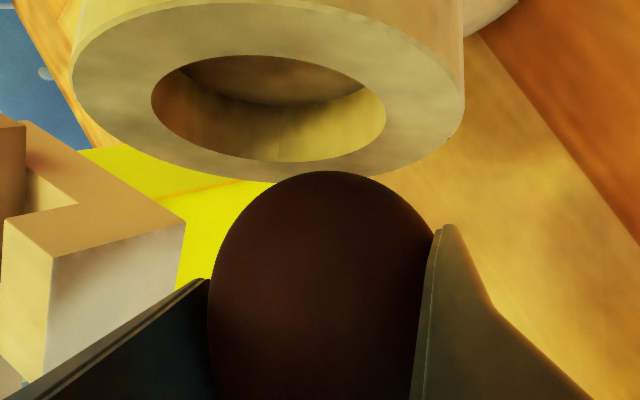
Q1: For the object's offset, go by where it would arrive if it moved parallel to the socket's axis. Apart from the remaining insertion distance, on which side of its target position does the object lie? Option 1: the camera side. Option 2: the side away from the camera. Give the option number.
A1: 2

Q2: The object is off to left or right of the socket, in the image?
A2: Right

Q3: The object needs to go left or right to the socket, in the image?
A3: Left

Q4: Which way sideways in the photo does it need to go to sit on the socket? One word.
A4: left

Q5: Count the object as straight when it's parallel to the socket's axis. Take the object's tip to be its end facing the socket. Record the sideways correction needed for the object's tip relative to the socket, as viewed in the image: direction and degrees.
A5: Right, 12°

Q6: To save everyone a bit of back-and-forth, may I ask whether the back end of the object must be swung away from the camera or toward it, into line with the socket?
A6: Toward

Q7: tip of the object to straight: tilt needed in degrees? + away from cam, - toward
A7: +12°

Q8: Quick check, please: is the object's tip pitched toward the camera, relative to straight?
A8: Yes
